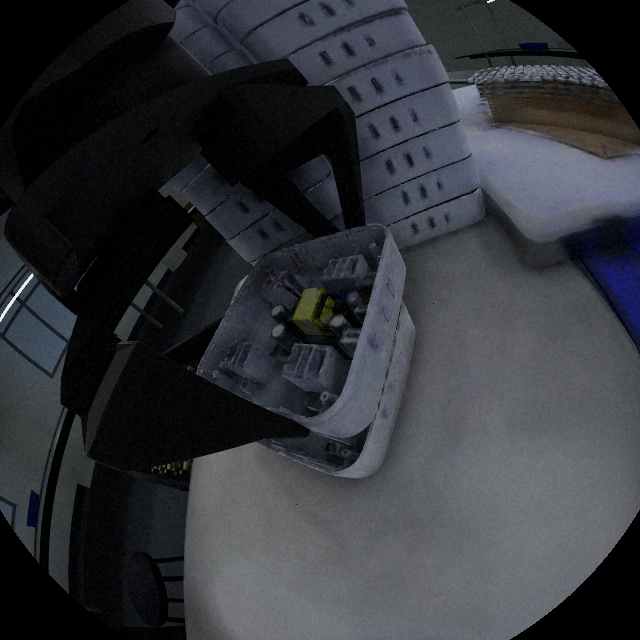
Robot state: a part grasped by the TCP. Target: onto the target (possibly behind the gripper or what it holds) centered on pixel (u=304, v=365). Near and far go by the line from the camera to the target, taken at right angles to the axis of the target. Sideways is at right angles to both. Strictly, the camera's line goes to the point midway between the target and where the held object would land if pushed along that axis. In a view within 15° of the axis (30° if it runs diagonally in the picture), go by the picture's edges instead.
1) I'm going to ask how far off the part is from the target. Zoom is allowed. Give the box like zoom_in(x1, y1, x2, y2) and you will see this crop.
zoom_in(50, 180, 440, 570)
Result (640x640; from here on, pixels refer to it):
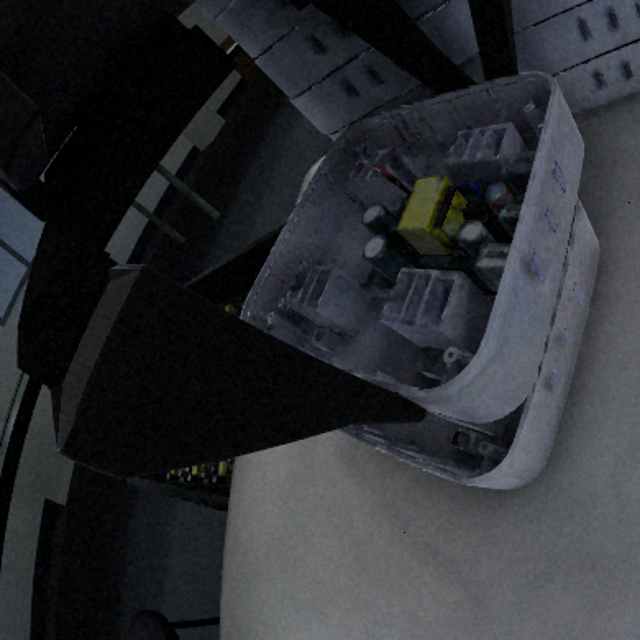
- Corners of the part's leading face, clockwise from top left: (379, 162), (589, 123), (521, 434), (283, 361)
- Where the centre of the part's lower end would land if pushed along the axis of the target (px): (440, 266)
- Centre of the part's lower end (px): (425, 252)
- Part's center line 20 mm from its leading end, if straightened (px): (386, 214)
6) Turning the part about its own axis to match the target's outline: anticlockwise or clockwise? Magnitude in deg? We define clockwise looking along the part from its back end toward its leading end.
Clockwise, 1°
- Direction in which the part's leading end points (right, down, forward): [0.53, 0.56, 0.64]
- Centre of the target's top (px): (417, 304)
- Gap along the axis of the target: 9.0 mm
